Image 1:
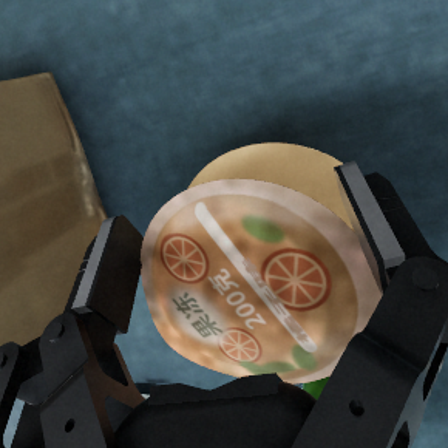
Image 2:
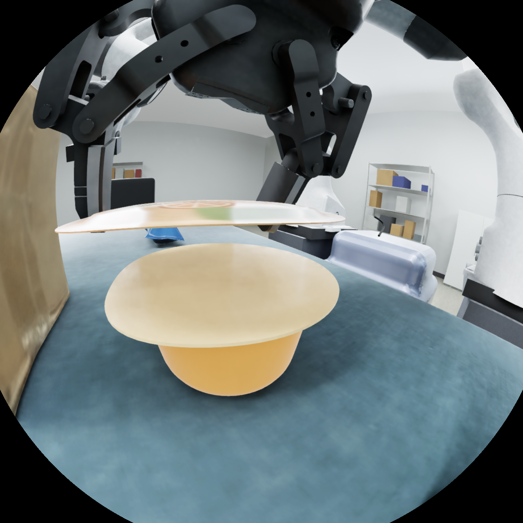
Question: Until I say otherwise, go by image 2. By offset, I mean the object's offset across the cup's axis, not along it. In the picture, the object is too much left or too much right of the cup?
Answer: Too much left
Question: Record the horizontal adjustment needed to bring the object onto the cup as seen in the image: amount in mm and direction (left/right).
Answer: 7.3 mm right
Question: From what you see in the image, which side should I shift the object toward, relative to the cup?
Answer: The right
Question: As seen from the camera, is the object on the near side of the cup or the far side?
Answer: near
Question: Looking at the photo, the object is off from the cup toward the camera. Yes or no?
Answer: Yes
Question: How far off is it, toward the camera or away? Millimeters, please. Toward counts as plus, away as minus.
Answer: +5.2 mm
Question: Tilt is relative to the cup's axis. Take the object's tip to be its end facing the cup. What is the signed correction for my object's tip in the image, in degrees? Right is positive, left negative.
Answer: -2°
